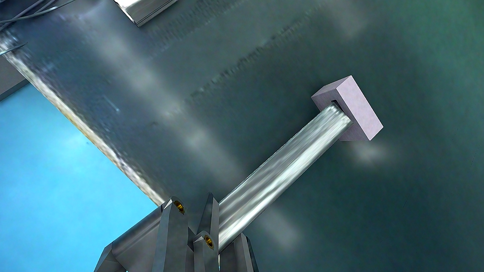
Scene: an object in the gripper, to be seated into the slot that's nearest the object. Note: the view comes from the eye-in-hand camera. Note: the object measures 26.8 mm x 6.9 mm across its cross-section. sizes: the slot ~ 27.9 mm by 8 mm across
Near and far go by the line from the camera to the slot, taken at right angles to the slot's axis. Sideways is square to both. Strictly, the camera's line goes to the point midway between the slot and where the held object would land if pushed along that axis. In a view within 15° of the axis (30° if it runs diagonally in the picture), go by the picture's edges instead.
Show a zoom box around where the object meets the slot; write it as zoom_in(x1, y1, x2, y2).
zoom_in(260, 70, 400, 210)
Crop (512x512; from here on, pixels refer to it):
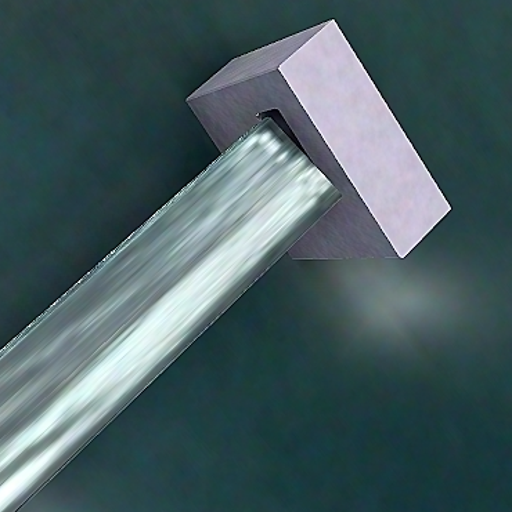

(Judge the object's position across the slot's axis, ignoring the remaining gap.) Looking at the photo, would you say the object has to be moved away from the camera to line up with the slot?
Yes

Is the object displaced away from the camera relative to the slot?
No

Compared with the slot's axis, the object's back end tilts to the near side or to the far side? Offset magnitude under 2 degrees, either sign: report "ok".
ok

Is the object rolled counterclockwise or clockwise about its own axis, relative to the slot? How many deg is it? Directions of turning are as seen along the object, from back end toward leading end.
counterclockwise, 14.1 degrees

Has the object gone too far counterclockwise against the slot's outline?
Yes

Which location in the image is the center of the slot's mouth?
(294, 155)

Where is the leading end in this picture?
(297, 160)

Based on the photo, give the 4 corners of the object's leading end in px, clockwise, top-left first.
(253, 126), (268, 115), (343, 196), (325, 204)

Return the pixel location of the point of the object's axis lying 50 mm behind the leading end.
(163, 284)

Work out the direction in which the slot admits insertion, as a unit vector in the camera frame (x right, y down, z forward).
[0.75, -0.61, 0.24]

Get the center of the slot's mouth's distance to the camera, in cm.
21.3 cm

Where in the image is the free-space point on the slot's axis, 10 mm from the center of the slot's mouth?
(269, 178)

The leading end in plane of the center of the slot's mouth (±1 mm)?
no

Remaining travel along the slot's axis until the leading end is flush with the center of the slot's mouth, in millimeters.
3.1 mm

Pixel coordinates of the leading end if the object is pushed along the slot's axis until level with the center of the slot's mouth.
(305, 153)
